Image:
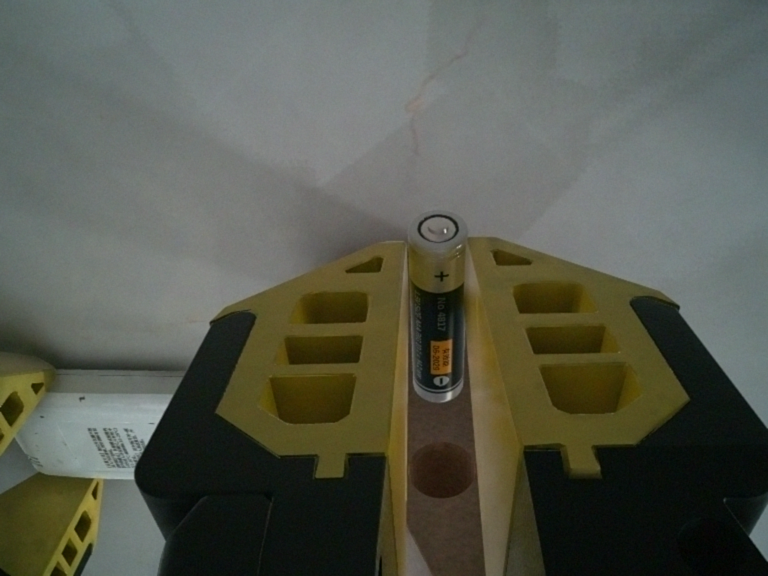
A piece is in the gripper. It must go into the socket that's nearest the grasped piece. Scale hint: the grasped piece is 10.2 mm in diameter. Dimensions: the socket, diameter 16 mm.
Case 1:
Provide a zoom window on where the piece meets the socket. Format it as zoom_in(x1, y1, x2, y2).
zoom_in(250, 180, 620, 550)
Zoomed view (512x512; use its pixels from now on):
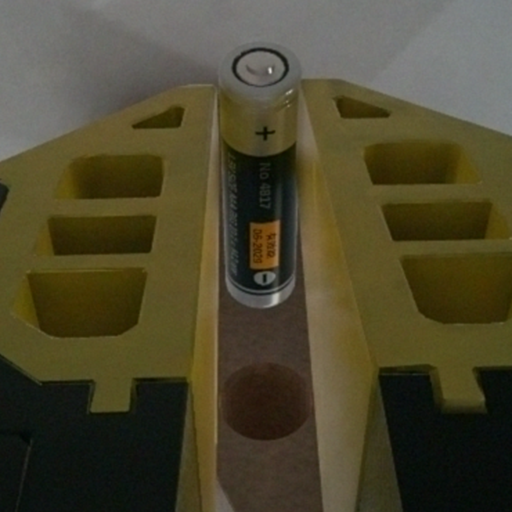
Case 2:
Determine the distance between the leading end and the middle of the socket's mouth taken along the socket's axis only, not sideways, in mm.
34.1 mm
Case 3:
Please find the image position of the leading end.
x=260, y=282
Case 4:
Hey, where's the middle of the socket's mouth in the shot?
x=265, y=400
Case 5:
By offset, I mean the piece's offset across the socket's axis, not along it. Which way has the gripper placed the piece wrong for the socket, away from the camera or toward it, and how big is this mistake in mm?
Toward the camera, 3.2 mm.
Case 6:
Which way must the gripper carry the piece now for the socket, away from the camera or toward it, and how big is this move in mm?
Away from the camera, 3.2 mm.
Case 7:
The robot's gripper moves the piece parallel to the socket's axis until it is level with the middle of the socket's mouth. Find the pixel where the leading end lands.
x=266, y=416
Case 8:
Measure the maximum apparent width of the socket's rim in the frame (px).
94 px
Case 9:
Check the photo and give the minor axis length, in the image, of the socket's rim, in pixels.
78 px
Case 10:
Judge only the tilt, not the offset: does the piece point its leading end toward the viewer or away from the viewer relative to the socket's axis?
Away
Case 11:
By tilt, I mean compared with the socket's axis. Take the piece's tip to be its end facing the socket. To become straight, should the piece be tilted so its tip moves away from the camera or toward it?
It should be tilted so its tip moves toward the camera.
